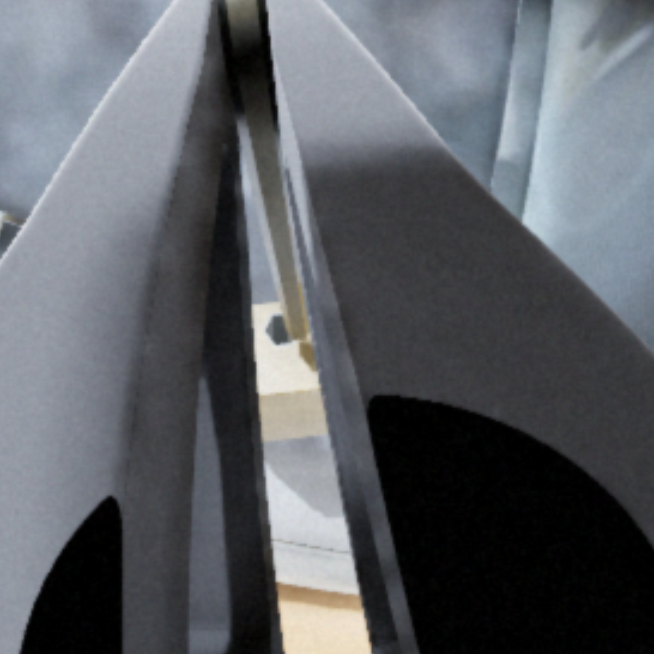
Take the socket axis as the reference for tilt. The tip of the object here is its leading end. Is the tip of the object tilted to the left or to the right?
The tip is tilted to the right.
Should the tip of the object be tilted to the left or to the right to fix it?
The tip should be tilted to the left.
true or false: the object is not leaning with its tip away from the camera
false
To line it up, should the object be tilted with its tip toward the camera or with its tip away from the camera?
Tilt it 3° with its tip toward the camera.
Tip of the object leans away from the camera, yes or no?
Yes
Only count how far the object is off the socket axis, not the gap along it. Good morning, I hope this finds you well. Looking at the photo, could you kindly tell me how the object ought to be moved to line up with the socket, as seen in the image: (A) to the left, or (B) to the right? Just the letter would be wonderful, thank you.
A
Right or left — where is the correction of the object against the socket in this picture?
Left
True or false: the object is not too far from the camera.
True
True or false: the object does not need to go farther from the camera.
False
